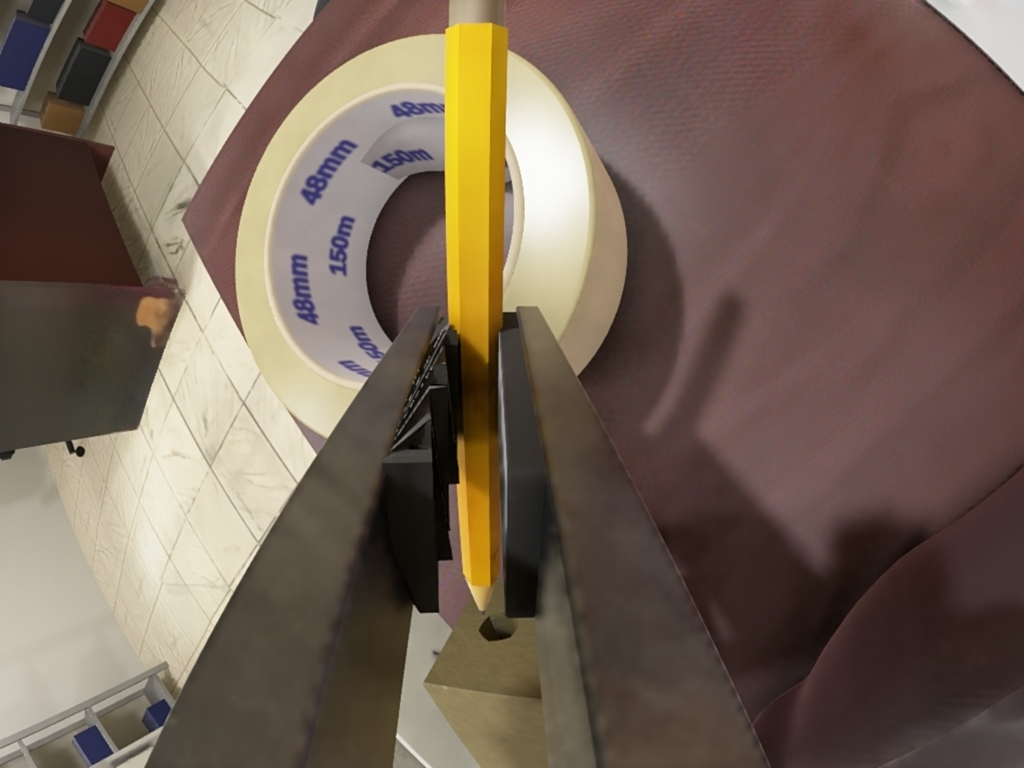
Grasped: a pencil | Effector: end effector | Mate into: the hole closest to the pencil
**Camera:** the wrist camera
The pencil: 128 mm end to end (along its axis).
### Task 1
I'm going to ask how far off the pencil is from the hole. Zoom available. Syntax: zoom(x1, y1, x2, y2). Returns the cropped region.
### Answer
zoom(370, 520, 550, 700)
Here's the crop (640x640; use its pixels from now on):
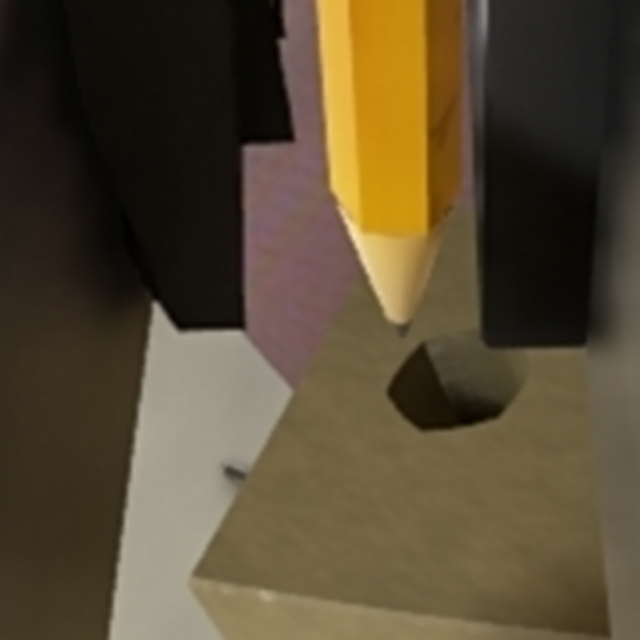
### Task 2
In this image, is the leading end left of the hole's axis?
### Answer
Yes
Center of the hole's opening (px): (459, 378)
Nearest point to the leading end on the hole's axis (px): (436, 326)
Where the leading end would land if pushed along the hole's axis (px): (425, 386)
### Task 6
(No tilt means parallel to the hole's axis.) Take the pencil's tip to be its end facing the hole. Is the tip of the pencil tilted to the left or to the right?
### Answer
The tip is tilted to the left.
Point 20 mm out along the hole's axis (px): (373, 174)
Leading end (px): (401, 334)
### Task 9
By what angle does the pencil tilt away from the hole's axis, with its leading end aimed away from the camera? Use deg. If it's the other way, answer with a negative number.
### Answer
17
